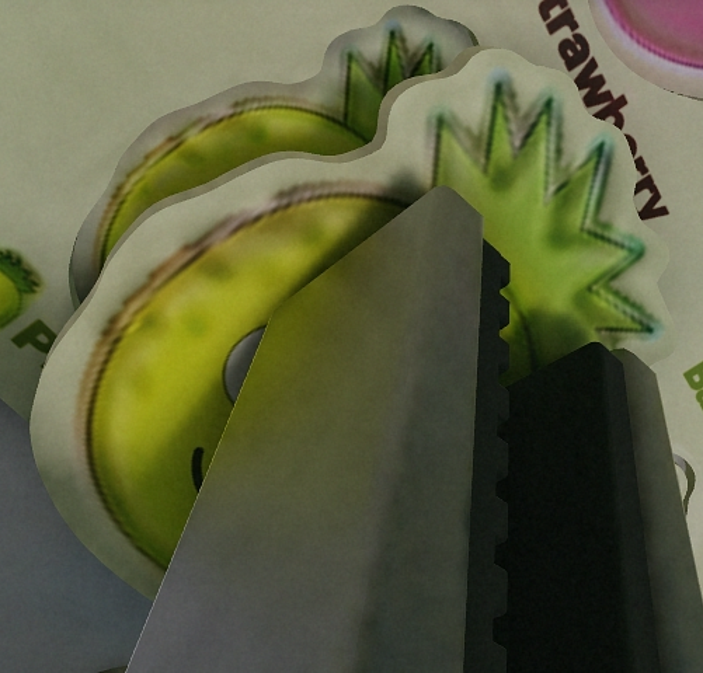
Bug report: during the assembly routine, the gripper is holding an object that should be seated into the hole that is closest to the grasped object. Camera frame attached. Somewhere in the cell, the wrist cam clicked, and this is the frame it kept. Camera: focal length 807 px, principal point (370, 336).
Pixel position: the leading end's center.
(369, 365)
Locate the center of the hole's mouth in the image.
(327, 258)
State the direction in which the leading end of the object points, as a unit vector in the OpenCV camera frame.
[-0.24, -0.39, 0.89]
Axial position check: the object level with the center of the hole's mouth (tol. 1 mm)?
no
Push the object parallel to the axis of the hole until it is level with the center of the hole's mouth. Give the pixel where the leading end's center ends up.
(331, 253)
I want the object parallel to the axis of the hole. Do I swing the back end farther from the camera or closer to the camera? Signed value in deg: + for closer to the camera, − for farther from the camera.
-3.2
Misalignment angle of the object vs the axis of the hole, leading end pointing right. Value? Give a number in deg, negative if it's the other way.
-5.1
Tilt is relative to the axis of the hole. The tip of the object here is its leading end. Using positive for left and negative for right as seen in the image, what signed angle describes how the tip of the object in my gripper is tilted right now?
5.1°
